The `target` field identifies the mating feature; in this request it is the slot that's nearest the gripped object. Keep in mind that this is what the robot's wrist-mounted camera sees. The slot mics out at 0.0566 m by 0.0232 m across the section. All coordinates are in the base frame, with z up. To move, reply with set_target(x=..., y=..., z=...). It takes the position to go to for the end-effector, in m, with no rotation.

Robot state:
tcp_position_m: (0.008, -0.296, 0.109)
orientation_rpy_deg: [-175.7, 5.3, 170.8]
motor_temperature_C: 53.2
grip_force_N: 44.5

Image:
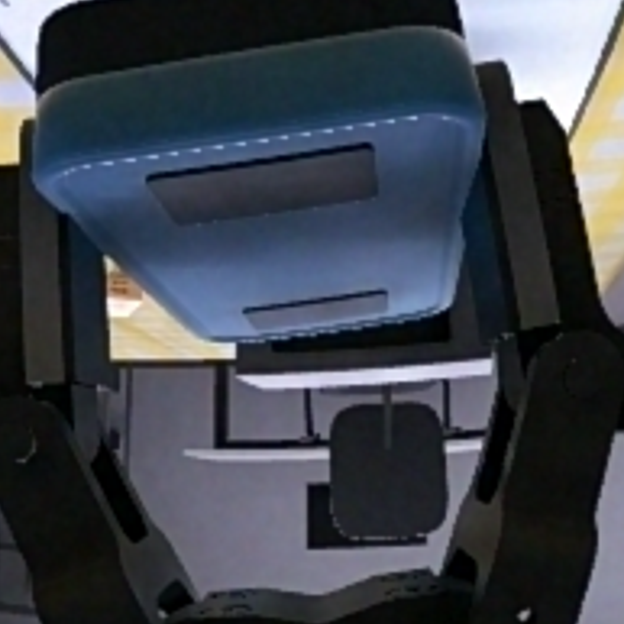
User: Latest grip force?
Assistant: 44.5 N
